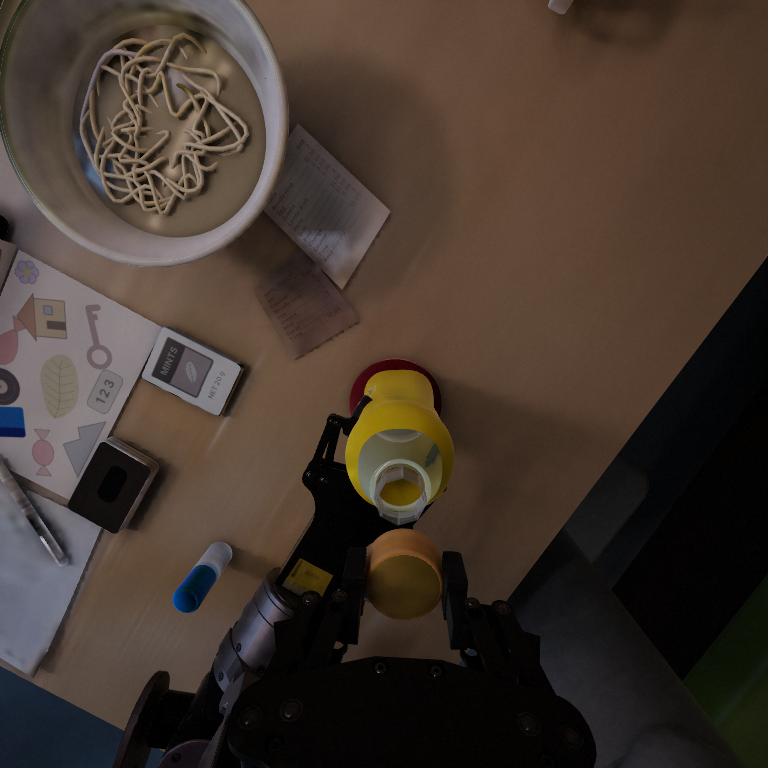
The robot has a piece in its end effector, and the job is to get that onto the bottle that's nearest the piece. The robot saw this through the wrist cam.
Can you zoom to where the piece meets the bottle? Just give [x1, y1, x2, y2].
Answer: [300, 440, 500, 640]
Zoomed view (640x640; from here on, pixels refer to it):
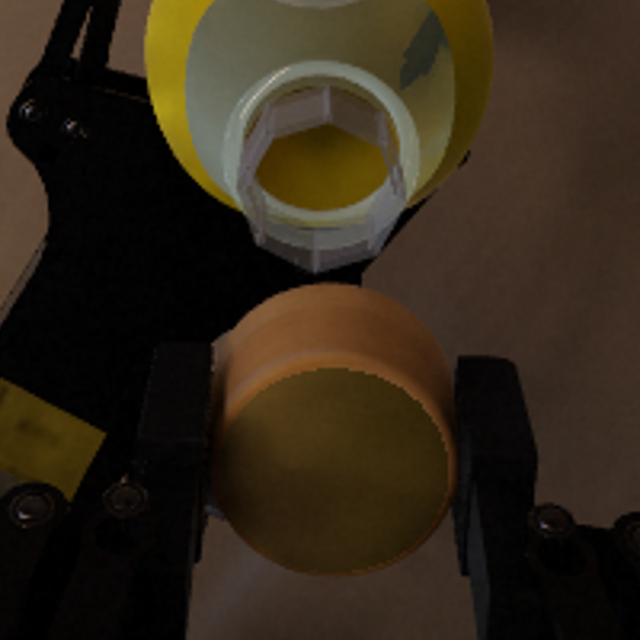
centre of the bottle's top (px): (322, 194)
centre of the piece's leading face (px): (331, 391)
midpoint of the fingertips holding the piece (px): (332, 423)
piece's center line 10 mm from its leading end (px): (332, 438)
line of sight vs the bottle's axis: 25.4°
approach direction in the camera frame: [0.03, -0.18, 0.98]
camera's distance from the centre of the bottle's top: 21.8 cm
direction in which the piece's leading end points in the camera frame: [0.03, -0.19, 0.98]
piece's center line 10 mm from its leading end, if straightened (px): (333, 437)
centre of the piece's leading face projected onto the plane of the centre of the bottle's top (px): (327, 271)
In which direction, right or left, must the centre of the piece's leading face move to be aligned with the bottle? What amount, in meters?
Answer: left, 0.0004 m
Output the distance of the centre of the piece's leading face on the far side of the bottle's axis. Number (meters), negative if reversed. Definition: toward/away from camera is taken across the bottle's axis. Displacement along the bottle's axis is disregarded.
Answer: +0.0127
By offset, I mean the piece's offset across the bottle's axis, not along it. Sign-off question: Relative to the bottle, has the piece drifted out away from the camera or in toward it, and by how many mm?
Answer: Out away from the camera, 12.7 mm
